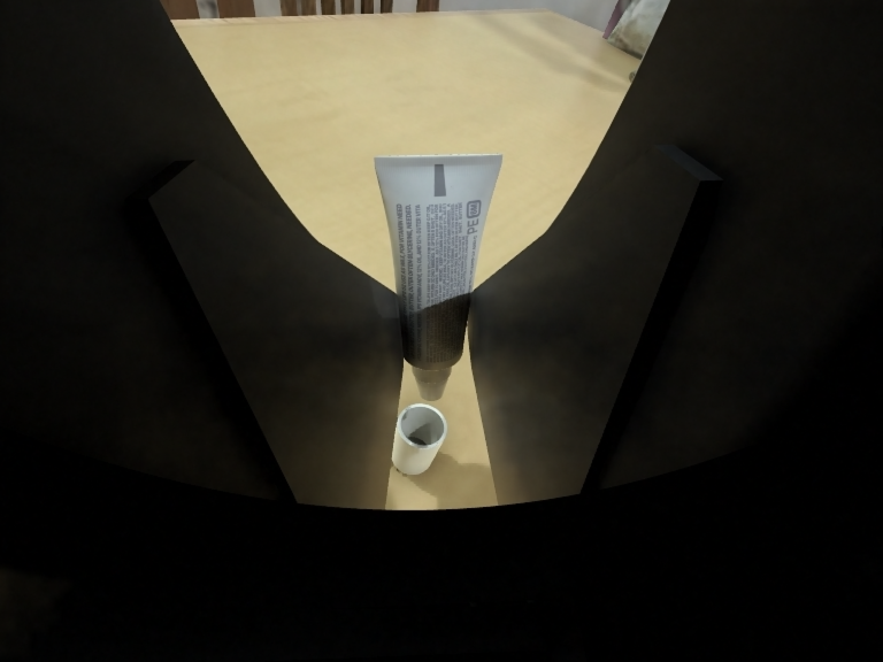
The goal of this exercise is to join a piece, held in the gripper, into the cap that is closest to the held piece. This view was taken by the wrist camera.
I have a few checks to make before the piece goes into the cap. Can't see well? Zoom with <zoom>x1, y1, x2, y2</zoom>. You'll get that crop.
<zoom>330, 310, 520, 500</zoom>
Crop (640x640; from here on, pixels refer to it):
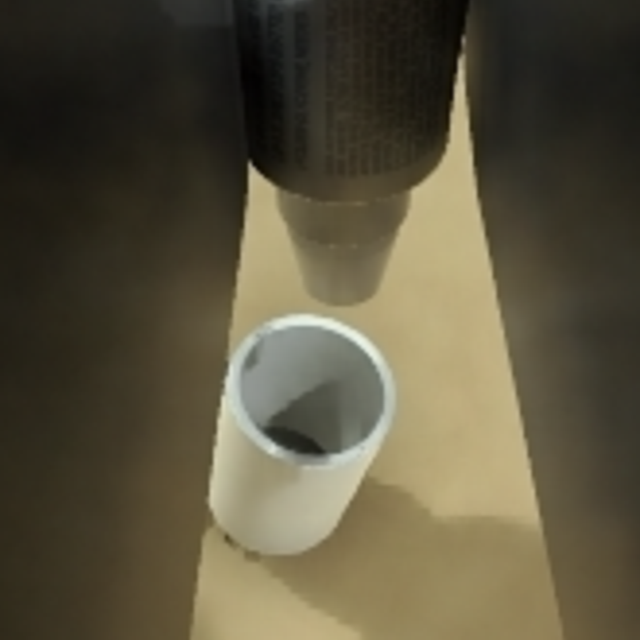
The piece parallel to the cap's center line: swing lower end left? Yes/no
yes
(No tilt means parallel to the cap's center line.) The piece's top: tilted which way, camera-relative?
Away from the camera.
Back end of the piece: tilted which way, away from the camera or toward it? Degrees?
Away from the camera, 6°
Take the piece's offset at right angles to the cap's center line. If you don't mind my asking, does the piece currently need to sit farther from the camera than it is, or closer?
closer
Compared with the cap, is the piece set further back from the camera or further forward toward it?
Further back
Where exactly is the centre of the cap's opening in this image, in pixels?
(312, 388)
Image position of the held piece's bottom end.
(341, 281)
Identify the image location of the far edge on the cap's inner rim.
(334, 330)
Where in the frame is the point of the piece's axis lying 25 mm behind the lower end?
(349, 37)
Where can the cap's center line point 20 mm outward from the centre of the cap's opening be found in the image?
(363, 255)
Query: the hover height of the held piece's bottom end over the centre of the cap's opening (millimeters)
12.7 mm
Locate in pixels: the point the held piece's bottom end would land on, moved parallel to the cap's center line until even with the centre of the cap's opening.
(310, 362)
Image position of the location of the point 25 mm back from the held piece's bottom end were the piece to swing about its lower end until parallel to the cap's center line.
(416, 79)
